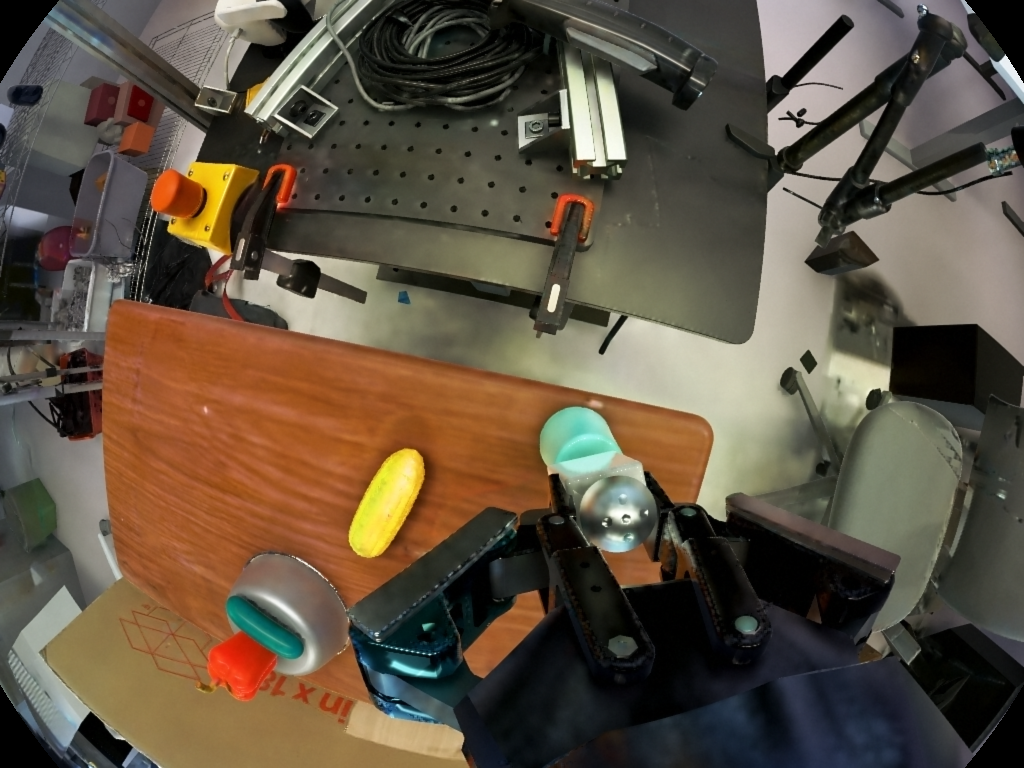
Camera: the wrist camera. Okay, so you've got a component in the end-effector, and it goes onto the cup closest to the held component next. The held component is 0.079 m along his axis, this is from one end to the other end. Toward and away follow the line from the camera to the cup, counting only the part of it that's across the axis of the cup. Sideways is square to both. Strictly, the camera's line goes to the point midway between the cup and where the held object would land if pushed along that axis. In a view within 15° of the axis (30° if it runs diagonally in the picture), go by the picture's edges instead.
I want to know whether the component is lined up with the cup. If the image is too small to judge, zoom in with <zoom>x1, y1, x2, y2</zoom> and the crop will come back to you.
<zoom>500, 430, 750, 680</zoom>
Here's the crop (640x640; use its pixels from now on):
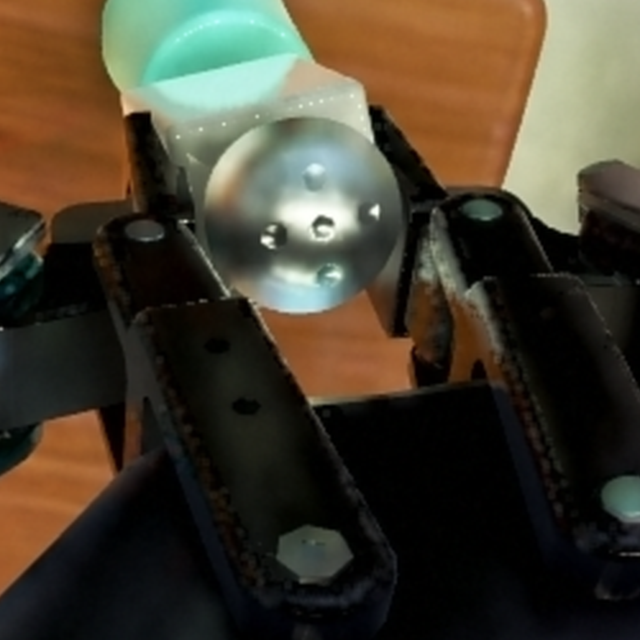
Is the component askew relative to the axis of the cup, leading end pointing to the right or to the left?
Left
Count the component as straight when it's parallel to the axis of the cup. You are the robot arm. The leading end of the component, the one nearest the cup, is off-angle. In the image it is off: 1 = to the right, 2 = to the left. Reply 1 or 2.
2
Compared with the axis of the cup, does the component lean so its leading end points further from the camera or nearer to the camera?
Further
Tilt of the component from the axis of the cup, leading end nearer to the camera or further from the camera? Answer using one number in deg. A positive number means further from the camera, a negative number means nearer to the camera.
11.5
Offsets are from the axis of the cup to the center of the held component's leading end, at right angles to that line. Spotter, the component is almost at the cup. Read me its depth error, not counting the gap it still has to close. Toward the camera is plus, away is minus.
-4.5 mm
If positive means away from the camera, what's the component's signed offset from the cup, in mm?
+4.5 mm
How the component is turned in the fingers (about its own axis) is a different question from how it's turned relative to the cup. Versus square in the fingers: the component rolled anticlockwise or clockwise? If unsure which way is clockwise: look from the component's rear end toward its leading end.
Anticlockwise
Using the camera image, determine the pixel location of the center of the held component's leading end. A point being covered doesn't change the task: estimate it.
(225, 158)
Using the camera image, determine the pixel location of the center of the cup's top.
(231, 102)
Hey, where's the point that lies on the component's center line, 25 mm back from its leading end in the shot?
(247, 174)
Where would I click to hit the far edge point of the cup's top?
(268, 177)
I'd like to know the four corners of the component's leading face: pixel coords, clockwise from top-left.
(118, 89), (293, 50), (327, 222), (154, 263)
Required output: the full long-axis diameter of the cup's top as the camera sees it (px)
182
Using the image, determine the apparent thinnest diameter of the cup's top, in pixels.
171
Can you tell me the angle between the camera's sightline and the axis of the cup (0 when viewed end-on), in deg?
18.5
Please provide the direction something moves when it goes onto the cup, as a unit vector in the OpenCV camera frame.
[0.04, -0.07, 1.00]
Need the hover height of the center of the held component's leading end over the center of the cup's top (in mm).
15.6
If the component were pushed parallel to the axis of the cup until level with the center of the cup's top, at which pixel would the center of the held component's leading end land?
(214, 133)
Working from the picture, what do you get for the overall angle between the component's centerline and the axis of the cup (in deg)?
12.8
